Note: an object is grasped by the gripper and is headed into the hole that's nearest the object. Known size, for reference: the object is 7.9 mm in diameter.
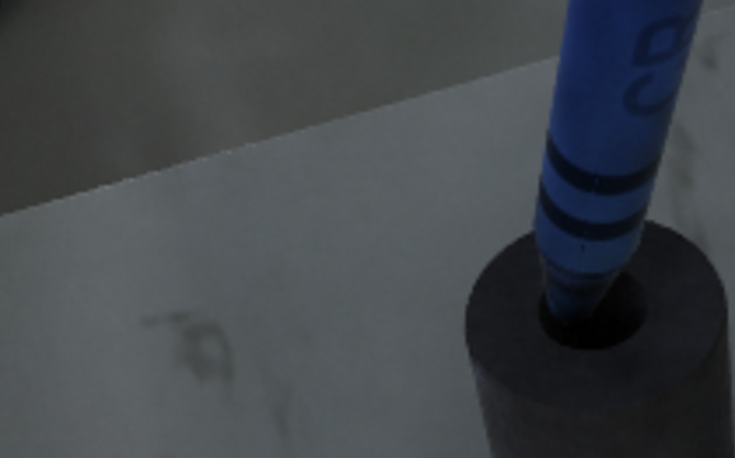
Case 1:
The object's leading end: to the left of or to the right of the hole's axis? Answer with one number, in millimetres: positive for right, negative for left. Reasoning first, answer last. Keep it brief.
Lower end at (570, 307), hole at (593, 307)
Gap along the axis ≈ 3.4 mm
Pushed straight in, it lands at (574, 335)
Its miss has a component of 22.3 px left
Scale that way ≈ 12.43 px/mm
Offset = 22.3 / 12.43 = 1.8 mm
Answer: -1.8
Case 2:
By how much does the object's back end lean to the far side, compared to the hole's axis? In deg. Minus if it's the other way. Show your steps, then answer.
Lower end at (570, 307)
30 mm back along its center line: (617, 86)
If it were straight, that would be at (525, 15)
The difference has a component of 70.2 px to the near side
At about 10.01 px/mm, that's 70.2 / 10.01 = 7.0 mm
Its back end leans asin(7.0 / 30) = 13° that way, so its lower end points to the far side
Answer: -13
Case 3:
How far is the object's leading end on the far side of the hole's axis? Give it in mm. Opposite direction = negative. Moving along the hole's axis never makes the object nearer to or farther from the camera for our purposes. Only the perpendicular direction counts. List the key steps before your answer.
Lower end at (570, 307), hole at (593, 307)
Gap along the axis ≈ 3.4 mm
Pushed straight in, it lands at (574, 335)
Its miss has a component of 24.4 px to the near side
Scale that way ≈ 9.32 px/mm
Offset = 24.4 / 9.32 = 2.6 mm
Answer: -2.6
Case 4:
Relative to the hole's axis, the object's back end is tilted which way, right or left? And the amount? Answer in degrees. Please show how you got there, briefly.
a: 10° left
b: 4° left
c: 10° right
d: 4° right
Lower end at (570, 307)
30 mm back along its center line: (617, 86)
If it were straight, that would be at (525, 15)
The difference has a component of 79.6 px right
At about 15.4 px/mm, that's 79.6 / 15.4 = 5.2 mm
Its back end leans asin(5.2 / 30) = 10° that way, so its lower end points left
Answer: c
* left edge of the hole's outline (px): (537, 315)
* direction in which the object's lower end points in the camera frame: [0.01, 0.46, 0.89]
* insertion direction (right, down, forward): [0.20, 0.64, 0.74]
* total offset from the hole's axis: 3.2 mm
